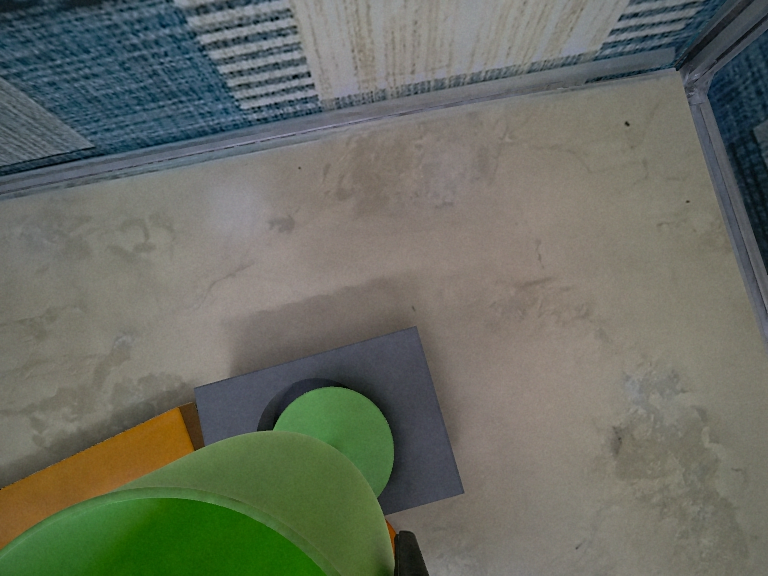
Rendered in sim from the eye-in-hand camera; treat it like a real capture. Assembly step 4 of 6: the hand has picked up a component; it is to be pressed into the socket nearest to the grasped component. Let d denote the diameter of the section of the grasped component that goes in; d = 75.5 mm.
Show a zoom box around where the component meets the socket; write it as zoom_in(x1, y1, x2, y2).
zoom_in(210, 286, 500, 576)
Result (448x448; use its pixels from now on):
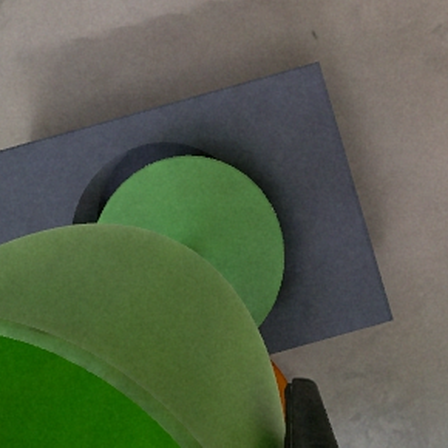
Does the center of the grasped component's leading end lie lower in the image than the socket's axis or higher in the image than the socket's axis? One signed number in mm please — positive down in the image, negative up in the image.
2.8
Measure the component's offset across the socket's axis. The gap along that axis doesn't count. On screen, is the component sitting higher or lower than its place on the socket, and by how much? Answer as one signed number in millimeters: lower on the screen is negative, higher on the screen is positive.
-2.8 mm
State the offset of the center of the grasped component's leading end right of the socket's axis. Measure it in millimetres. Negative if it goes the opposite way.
12.6
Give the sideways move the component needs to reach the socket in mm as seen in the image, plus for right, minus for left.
-12.6 mm
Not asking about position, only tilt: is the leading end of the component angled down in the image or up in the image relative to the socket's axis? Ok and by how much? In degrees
down, 1 deg
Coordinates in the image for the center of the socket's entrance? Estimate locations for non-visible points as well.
x=163, y=237
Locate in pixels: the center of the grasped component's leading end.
x=187, y=254
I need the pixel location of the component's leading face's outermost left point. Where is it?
x=92, y=253
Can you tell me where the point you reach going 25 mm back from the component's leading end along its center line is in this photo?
x=175, y=276
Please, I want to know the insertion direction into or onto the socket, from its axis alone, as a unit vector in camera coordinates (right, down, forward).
[0.03, 0.13, 0.99]
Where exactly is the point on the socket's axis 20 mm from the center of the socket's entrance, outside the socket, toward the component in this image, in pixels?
x=151, y=252
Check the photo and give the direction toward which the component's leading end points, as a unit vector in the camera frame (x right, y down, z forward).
[0.03, 0.15, 0.99]
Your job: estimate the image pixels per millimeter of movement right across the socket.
2.4
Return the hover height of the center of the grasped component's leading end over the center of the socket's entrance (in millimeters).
12.5 mm
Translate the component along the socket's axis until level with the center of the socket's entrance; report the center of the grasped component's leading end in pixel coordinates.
x=193, y=245
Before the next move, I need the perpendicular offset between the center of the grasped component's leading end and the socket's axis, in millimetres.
12.9 mm
